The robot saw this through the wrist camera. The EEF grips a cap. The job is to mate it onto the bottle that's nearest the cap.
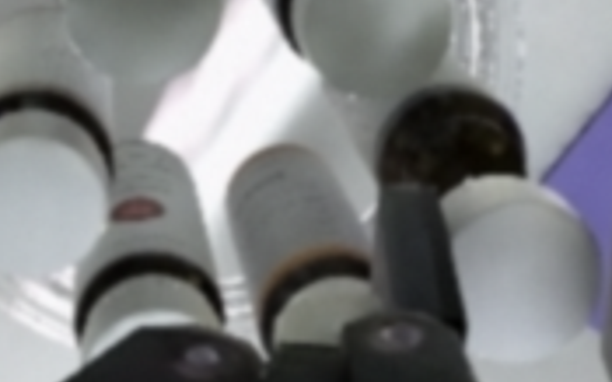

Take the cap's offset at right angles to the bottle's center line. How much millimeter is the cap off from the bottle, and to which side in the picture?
4.0 mm to the left
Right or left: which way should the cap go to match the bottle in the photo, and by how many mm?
Right, 4.0 mm
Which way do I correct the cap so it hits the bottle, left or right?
right
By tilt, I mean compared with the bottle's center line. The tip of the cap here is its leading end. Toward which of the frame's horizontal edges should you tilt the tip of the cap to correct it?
Toward the top edge
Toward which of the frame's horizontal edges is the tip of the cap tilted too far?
Toward the bottom edge
